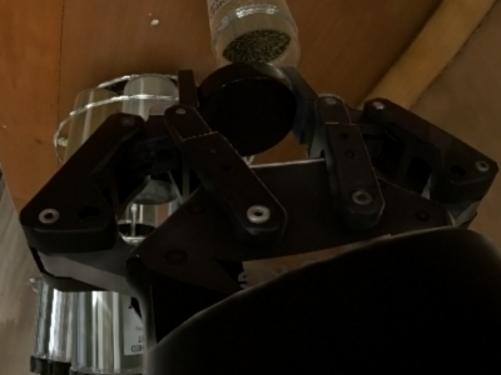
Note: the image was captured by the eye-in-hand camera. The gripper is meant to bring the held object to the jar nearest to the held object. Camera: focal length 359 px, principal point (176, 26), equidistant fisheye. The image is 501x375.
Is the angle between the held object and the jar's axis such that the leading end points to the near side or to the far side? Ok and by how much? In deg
12 degrees to the far side

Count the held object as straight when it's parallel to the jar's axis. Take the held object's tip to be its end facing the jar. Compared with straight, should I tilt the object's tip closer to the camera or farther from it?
Closer to the camera.

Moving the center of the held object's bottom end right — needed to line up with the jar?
Yes

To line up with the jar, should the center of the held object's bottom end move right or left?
Right

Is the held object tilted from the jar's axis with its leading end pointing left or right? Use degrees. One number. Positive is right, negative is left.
-6

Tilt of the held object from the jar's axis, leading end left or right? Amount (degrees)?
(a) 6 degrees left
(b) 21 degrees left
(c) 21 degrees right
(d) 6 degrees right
a

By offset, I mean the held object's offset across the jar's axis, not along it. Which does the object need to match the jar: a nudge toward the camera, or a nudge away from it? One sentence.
It needs a nudge toward the camera.
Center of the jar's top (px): (259, 60)
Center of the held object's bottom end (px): (241, 103)
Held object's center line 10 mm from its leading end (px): (246, 117)
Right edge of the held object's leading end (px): (289, 90)
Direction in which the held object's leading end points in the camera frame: [-0.05, -0.44, 0.90]
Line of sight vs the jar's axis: 46 degrees
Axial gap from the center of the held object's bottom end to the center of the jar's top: 18 mm
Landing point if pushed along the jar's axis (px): (237, 74)
